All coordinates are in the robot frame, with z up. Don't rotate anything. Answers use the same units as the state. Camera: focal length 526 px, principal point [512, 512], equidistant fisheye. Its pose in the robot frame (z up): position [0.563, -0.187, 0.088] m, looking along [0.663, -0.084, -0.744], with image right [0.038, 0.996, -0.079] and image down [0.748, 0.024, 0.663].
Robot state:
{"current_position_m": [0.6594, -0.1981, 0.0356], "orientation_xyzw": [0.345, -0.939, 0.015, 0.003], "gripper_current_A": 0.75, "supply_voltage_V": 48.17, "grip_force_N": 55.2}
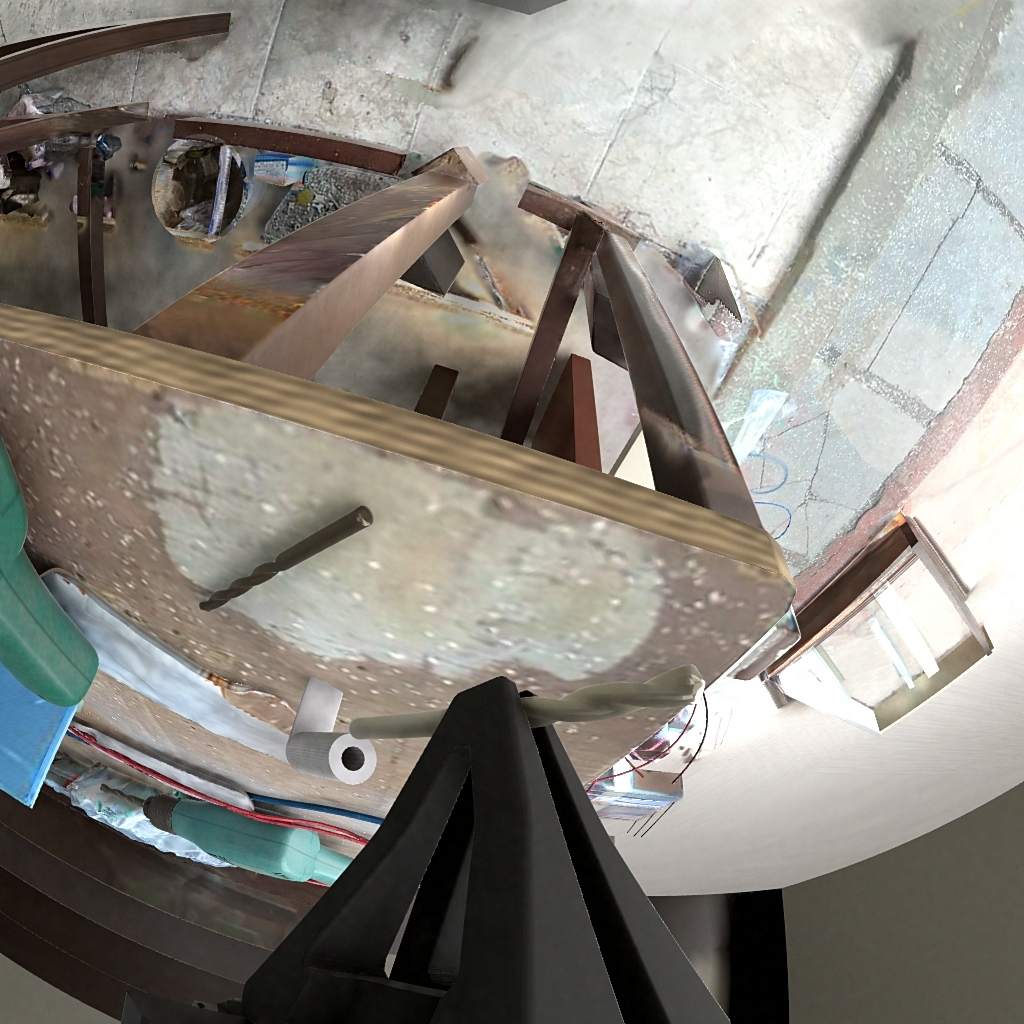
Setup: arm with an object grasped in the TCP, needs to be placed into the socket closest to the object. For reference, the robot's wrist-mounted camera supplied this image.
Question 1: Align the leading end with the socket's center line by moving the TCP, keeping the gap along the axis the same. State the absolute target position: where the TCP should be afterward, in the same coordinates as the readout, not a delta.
[0.6631, -0.1970, 0.0434]
